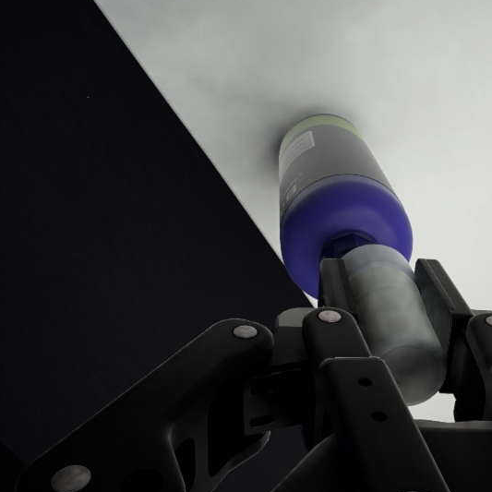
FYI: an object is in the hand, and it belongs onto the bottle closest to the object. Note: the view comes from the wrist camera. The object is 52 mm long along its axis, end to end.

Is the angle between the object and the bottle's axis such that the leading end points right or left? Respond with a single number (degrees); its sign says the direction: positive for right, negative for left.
-1.2

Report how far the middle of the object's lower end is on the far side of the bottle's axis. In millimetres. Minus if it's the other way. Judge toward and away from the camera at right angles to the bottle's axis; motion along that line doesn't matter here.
-3

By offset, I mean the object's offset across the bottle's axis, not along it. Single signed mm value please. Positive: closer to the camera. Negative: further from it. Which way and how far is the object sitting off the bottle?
3

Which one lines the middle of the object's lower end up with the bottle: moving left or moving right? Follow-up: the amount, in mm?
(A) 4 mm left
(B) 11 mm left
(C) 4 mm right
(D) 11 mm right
A

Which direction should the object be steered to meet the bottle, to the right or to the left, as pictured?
It should be steered to the left.

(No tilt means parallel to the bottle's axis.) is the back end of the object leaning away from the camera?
no

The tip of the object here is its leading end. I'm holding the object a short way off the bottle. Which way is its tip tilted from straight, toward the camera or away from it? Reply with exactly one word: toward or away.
away
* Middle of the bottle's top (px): x=354, y=272
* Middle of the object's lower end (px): x=371, y=281

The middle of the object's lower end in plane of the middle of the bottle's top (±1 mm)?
No
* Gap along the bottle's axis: 15 mm
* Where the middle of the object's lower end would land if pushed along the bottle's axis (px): x=364, y=260
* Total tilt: 3.4°
